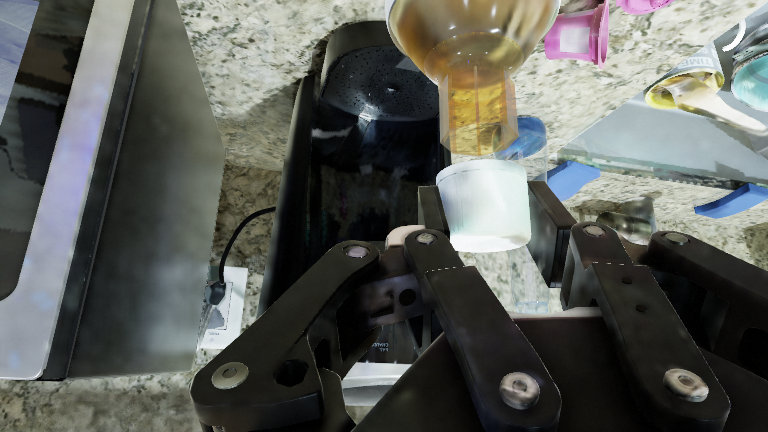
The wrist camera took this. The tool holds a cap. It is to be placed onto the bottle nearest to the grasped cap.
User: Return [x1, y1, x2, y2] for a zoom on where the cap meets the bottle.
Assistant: [400, 90, 610, 300]
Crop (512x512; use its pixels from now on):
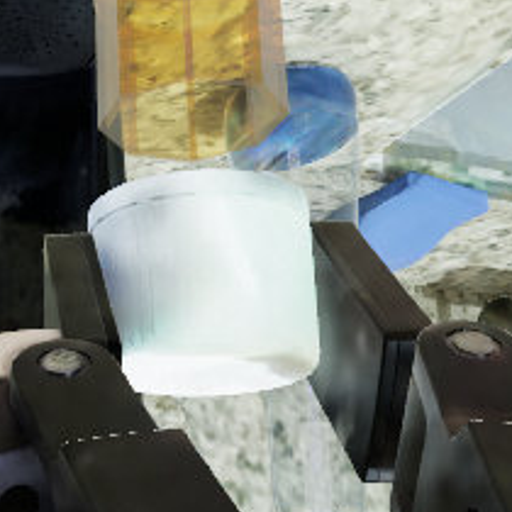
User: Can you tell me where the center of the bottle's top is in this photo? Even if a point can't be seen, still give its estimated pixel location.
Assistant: [191, 121]
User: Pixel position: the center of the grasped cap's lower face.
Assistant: [195, 211]
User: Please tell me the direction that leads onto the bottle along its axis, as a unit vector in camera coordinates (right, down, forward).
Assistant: [0.02, -0.95, 0.31]
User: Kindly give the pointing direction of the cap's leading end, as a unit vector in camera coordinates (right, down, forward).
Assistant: [0.03, -0.95, 0.30]
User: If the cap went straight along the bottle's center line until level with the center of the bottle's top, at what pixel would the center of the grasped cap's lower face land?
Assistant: [192, 146]
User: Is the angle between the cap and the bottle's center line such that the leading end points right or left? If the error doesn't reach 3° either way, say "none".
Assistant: none
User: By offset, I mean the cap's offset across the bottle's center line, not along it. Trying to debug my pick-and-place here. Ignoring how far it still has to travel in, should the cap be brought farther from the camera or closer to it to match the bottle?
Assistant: Closer
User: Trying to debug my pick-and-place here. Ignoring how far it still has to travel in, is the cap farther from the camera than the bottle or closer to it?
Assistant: Farther
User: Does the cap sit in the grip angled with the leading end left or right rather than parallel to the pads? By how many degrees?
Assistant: Right, 3°
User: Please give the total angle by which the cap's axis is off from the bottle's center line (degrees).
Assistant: 1°
